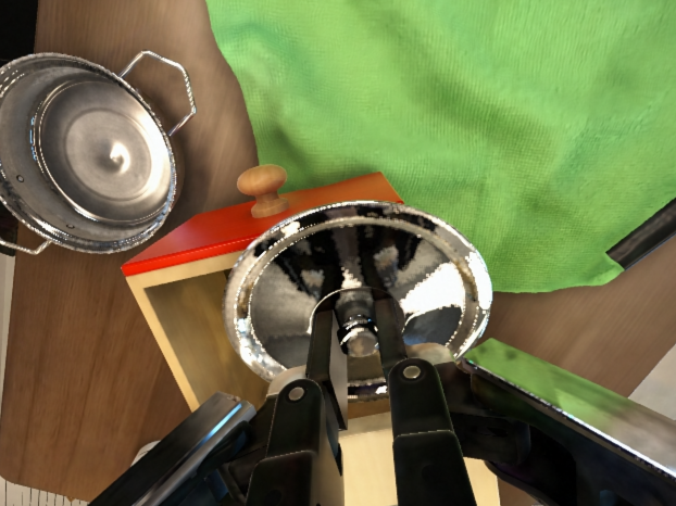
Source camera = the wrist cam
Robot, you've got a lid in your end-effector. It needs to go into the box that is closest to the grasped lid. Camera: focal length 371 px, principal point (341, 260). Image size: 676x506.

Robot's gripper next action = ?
Swing the lid's rear end 3° left and 13° toward the camera, pivoting on its leading end. Shift the lid 20.7 mm left and 37.6 mm away from the camera. Then guide it straight in.
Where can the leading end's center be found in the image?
(357, 316)
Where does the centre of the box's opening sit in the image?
(304, 374)
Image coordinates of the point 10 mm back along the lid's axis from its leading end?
(359, 336)
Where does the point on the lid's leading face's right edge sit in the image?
(467, 317)
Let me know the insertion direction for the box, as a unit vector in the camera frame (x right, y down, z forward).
[0.00, -0.38, 0.93]
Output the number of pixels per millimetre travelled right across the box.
2.3
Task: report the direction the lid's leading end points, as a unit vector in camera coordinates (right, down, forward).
[-0.04, -0.57, 0.82]
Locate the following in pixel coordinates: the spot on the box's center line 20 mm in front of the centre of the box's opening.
(299, 408)
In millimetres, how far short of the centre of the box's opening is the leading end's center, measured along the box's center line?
11.5 mm
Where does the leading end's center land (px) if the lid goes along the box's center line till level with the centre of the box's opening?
(356, 302)
